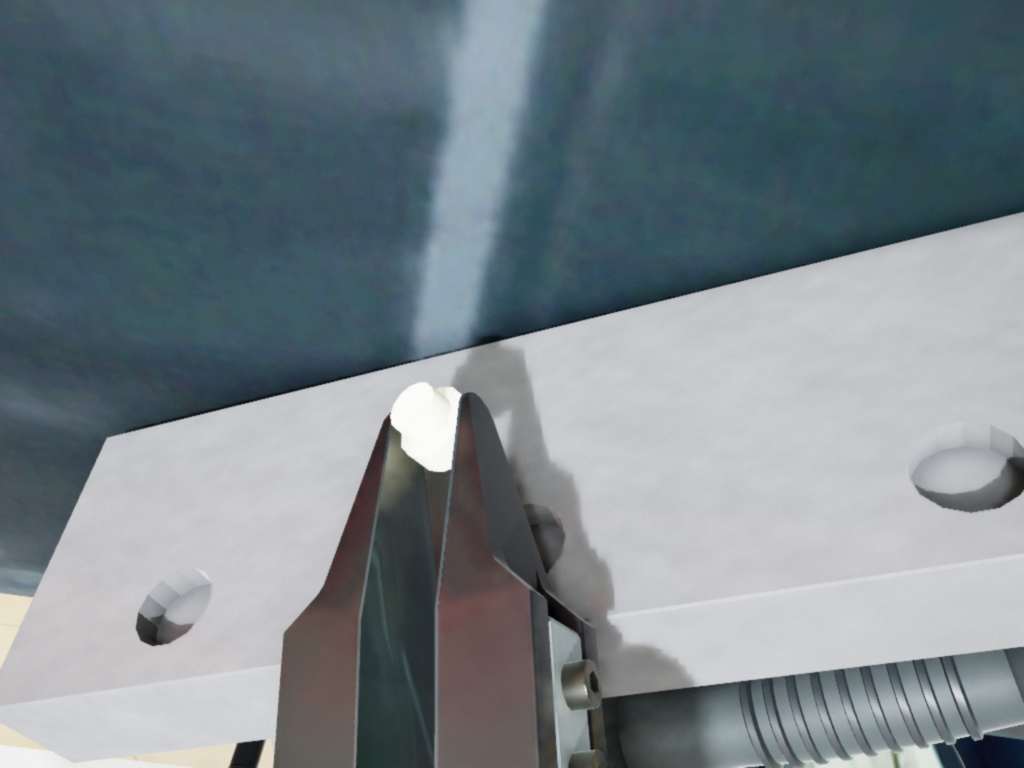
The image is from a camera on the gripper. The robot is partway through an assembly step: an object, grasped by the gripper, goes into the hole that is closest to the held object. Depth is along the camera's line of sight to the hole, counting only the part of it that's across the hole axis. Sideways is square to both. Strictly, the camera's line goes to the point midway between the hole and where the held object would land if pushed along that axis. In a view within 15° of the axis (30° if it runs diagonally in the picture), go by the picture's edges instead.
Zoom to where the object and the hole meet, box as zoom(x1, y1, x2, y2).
zoom(310, 320, 650, 660)
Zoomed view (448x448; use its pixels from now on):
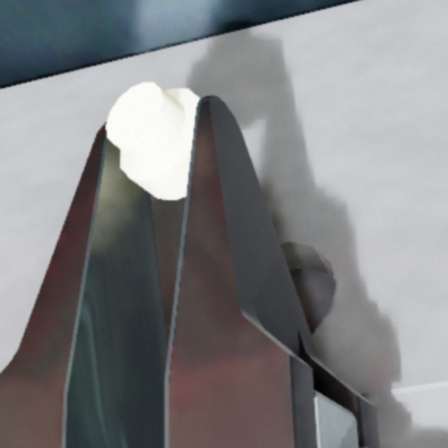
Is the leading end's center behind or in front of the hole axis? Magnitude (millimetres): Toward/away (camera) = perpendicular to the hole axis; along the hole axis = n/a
behind, 5.0 mm
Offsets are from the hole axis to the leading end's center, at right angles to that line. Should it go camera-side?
Yes.
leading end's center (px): [189, 157]
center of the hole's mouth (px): [275, 295]
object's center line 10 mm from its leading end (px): [133, 113]
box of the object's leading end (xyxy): [149, 112, 231, 203]
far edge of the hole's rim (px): [248, 254]
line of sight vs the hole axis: 39°
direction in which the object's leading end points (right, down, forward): [0.57, 0.52, 0.64]
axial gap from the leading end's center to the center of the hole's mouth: 23.0 mm
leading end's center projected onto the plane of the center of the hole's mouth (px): [260, 268]
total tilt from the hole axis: 15°
